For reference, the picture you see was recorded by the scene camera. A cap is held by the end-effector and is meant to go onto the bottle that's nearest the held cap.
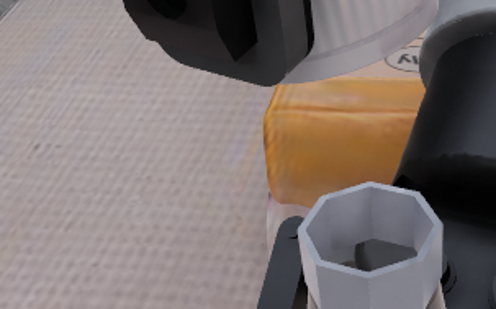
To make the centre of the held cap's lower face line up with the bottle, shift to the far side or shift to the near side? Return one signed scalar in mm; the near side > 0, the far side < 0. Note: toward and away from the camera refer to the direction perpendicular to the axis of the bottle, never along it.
+2.7
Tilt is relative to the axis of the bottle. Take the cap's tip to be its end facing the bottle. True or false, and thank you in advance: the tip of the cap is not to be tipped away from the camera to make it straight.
False
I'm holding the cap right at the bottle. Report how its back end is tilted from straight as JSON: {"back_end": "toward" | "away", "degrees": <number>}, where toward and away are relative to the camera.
{"back_end": "away", "degrees": 6}
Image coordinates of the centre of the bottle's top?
(369, 226)
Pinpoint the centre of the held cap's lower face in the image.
(335, 31)
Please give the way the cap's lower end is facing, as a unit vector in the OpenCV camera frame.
[0.28, 0.71, 0.65]
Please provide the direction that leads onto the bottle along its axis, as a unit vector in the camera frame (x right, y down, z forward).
[0.09, 0.67, 0.74]
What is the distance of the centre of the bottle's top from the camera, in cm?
14.7 cm
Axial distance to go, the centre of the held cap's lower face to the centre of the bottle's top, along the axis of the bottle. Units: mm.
36.7 mm
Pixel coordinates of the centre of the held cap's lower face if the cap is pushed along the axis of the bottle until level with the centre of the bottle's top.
(351, 218)
